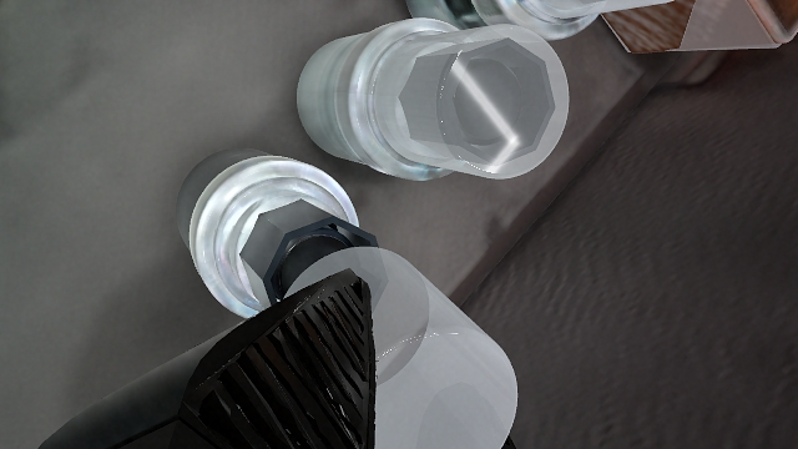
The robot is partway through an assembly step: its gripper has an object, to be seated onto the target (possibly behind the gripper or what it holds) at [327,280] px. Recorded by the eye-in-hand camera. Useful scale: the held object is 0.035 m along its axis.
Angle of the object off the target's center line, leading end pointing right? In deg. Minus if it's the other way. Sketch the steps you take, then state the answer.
Leading end at x=355, y=322
30 mm back along its center line: x=415, y=404
If it were straight, that would be at x=419, y=379
The difference has a component of 2.2 px left
At about 5.95 px/mm, that's 2.2 / 5.95 = 0.4 mm
Its tail end leans asin(0.4 / 30) = 1° that way, so its leading end points right
=> 1

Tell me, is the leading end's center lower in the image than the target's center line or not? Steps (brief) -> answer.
Leading end at x=355, y=322, target at x=327, y=280
Gap along the axis ≈ 6.2 mm
Pushed straight on, it lands at x=345, y=313
Its miss has a component of 35.2 px down in the image
Scale that way ≈ 4.85 px/mm
Offset = 35.2 / 4.85 = 7.3 mm
=> yes

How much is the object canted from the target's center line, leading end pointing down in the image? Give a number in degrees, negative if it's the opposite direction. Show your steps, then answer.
Leading end at x=355, y=322
30 mm back along its center line: x=415, y=404
If it were straight, that would be at x=419, y=379
The difference has a component of 25.9 px down in the image
At about 6.05 px/mm, that's 25.9 / 6.05 = 4.3 mm
Its tail end leans asin(4.3 / 30) = 8° that way, so its leading end points up in the image
=> -8
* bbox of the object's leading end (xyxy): [275, 246, 429, 395]
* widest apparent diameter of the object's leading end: 164 px
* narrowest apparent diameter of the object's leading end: 138 px
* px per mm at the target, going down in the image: 4.9
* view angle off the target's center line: 22°
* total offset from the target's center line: 8.1 mm
